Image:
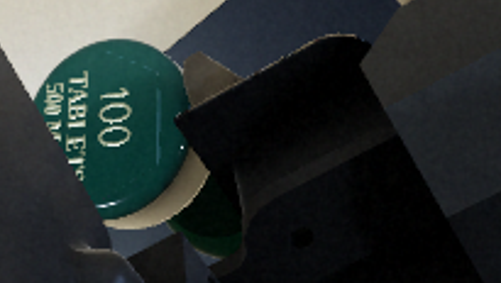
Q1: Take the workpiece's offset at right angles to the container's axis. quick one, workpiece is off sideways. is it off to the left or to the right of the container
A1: to the left

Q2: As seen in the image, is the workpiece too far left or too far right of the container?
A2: Too far left

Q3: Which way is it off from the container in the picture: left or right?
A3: Left

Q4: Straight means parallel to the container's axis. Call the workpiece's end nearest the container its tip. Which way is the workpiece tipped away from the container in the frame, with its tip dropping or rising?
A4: dropping

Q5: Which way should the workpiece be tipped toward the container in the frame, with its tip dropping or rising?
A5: rising

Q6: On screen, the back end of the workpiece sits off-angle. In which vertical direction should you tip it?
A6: Down

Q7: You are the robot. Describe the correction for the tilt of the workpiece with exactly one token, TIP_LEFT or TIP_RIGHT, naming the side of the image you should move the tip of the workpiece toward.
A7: TIP_LEFT

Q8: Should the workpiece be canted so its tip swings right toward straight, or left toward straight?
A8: Left

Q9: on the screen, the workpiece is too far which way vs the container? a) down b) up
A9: b
